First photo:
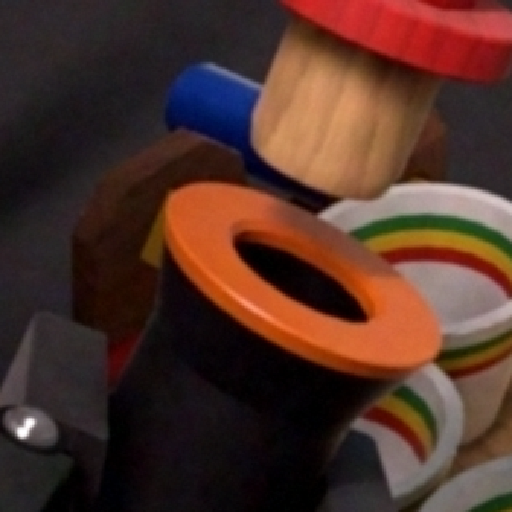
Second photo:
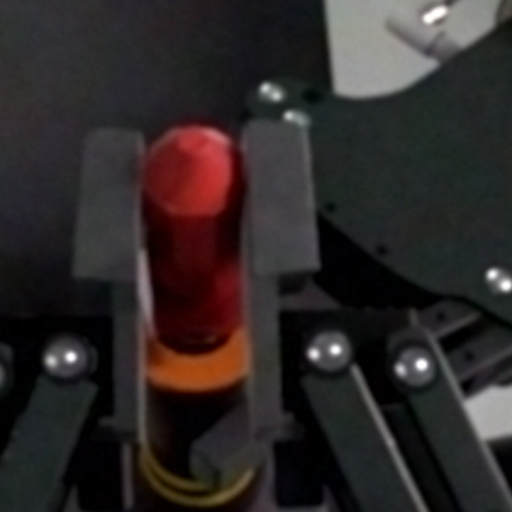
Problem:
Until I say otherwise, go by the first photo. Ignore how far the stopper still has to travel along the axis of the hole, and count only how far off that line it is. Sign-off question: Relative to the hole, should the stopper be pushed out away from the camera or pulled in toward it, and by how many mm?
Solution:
In toward the camera, 0.8 mm
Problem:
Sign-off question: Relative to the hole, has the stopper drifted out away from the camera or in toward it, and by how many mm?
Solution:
Out away from the camera, 0.8 mm
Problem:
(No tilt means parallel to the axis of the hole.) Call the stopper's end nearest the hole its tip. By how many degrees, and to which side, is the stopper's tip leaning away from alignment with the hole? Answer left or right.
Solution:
6 degrees, right
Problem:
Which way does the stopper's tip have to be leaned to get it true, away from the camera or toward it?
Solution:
Away
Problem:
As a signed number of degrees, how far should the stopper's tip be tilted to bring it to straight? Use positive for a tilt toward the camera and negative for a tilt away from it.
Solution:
-2°
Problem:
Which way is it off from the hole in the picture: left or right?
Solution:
Left
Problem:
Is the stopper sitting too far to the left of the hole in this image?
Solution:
Yes
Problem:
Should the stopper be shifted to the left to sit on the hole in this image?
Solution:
No
